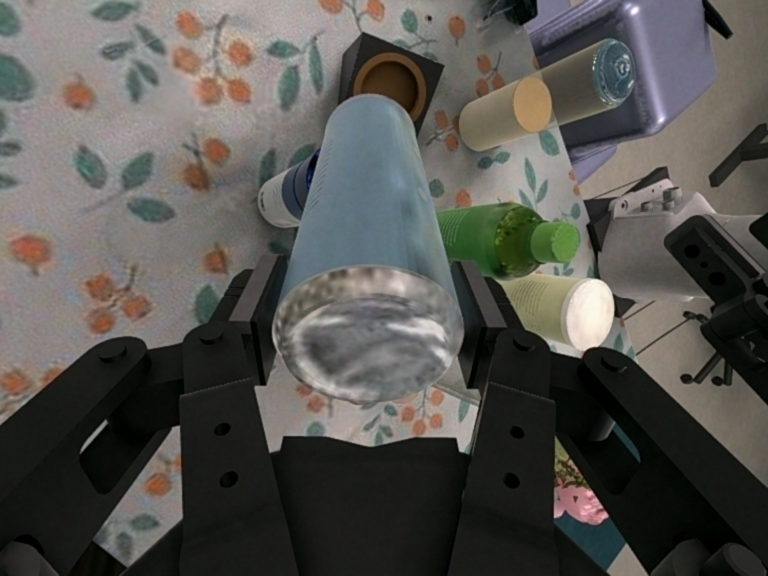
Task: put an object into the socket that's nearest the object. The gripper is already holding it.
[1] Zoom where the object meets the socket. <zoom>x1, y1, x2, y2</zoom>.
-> <zoom>150, 30, 570, 450</zoom>
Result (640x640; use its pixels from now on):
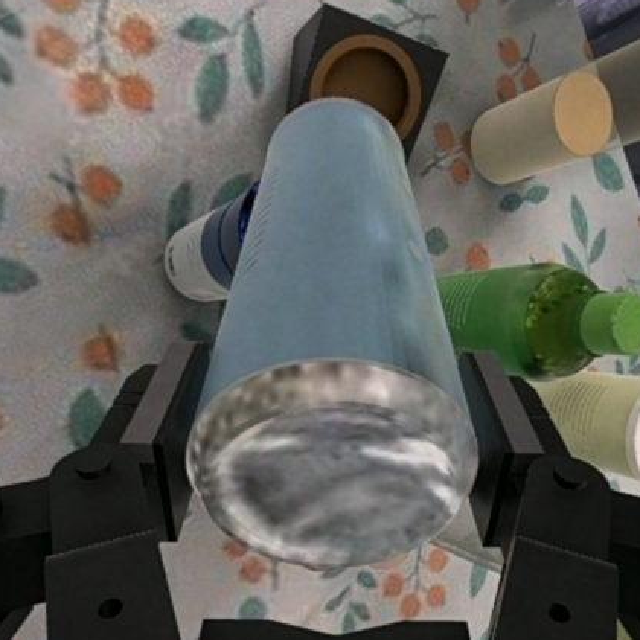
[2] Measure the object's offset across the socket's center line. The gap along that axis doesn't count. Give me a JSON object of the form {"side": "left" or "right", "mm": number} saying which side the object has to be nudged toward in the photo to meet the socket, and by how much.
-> {"side": "right", "mm": 18.8}
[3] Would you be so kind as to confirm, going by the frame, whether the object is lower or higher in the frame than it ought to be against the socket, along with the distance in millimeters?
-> Lower, 2.6 mm
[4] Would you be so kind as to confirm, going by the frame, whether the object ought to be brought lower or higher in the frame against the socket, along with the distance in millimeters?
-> Higher, 2.6 mm
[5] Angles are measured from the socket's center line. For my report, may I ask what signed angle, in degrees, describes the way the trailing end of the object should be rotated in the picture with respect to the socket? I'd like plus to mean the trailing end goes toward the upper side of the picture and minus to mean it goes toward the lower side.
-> +8°
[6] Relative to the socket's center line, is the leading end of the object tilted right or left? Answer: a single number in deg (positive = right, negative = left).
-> 1
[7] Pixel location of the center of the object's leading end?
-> (335, 170)
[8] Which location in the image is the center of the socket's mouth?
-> (365, 98)
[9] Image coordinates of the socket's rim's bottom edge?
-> (365, 146)
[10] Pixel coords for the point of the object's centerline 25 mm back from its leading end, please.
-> (335, 200)
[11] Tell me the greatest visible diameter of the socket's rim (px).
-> 100
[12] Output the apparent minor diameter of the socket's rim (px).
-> 90
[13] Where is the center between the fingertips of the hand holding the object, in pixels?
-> (334, 391)
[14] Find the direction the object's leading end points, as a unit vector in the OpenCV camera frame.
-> [-0.02, -0.67, 0.74]
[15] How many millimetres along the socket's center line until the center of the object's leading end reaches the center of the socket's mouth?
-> Can't tell exactly from nearly end-on: about 129 to 169 mm. A side view would help.
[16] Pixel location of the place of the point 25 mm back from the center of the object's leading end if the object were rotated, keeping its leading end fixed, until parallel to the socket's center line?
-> (336, 189)
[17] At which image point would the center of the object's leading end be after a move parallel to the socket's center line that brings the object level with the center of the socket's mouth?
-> (333, 103)
